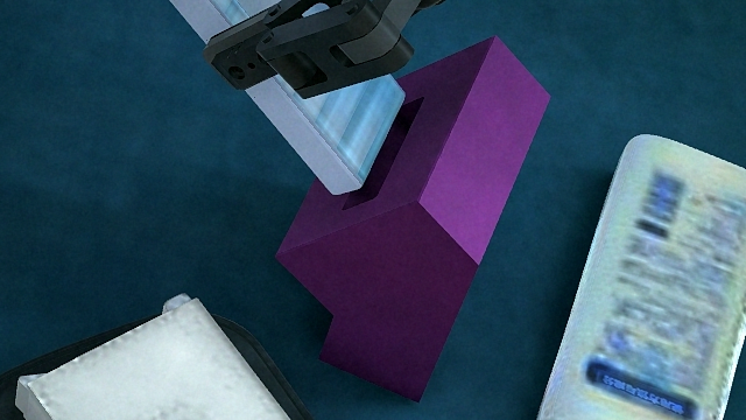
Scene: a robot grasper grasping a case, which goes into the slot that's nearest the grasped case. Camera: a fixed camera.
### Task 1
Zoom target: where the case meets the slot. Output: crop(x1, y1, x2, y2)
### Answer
crop(250, 40, 470, 260)
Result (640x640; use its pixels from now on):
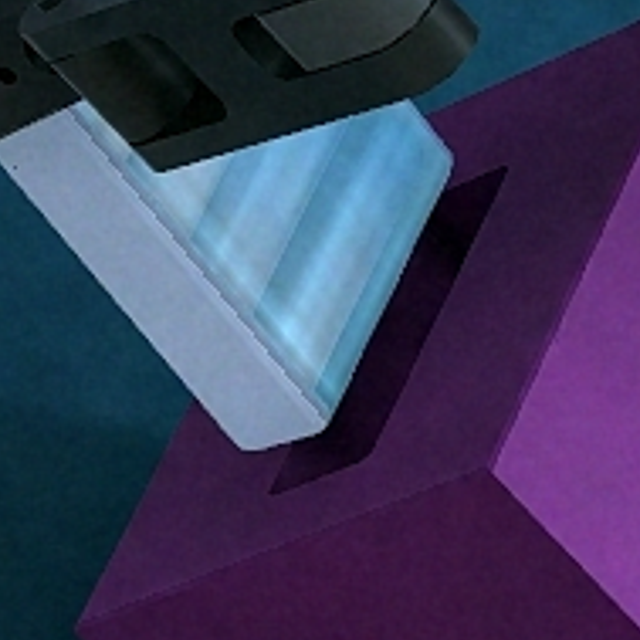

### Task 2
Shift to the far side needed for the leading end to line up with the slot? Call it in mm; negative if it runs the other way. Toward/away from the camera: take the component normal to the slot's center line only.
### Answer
-1.6

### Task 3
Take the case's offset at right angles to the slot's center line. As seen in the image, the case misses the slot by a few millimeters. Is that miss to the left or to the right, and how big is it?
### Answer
To the left, 1.7 mm

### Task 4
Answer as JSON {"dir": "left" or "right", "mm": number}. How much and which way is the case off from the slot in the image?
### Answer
{"dir": "left", "mm": 1.7}

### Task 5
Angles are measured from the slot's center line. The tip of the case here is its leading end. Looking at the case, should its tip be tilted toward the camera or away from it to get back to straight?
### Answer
toward

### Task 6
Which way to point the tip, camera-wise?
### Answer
Toward the camera.

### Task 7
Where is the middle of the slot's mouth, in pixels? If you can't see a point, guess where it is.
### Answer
(390, 328)

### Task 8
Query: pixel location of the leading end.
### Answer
(354, 308)

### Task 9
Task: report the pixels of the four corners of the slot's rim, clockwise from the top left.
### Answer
(410, 205), (512, 161), (369, 458), (264, 499)

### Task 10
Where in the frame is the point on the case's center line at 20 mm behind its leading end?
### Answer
(270, 203)

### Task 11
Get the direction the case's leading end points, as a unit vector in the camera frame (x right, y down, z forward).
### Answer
[0.56, 0.69, 0.47]

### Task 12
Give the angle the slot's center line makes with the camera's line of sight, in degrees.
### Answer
68°

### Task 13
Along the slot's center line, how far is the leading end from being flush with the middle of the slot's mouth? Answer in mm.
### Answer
5.1 mm

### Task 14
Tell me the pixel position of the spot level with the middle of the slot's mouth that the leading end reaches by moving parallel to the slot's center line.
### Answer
(378, 333)
